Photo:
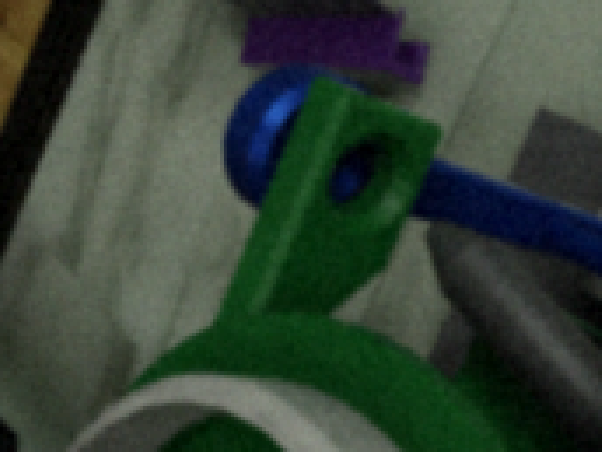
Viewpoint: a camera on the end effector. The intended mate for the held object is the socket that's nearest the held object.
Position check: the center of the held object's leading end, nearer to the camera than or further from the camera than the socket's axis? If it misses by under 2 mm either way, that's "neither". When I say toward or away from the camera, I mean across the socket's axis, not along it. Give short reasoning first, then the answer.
Leading end at (434, 228), socket at (371, 183)
Gap along the axis ≈ 12.1 mm
Pushed straight in, it lands at (389, 201)
Its miss has a component of 24.7 px further from the camera
Scale that way ≈ 4.45 px/mm
Offset = 24.7 / 4.45 = 5.6 mm
Answer: further
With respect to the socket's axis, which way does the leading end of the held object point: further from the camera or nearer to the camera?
nearer
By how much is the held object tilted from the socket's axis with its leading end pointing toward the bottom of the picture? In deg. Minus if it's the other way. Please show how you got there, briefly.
Leading end at (434, 228)
30 mm back along its center line: (553, 359)
If it were straight, that would be at (567, 307)
The difference has a component of 53.5 px toward the bottom of the picture
At about 6.82 px/mm, that's 53.5 / 6.82 = 7.8 mm
Its rear end leans asin(7.8 / 30) = 15° that way, so its leading end points toward the top of the picture
Answer: -15
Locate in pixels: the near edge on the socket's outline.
(337, 163)
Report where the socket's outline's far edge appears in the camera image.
(402, 202)
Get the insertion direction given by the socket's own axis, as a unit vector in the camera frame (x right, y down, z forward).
[-0.70, -0.41, 0.59]
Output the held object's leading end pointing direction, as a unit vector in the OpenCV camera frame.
[-0.64, -0.68, 0.37]
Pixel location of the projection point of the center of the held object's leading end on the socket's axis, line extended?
(416, 210)
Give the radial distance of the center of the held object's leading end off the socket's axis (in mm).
5.6 mm
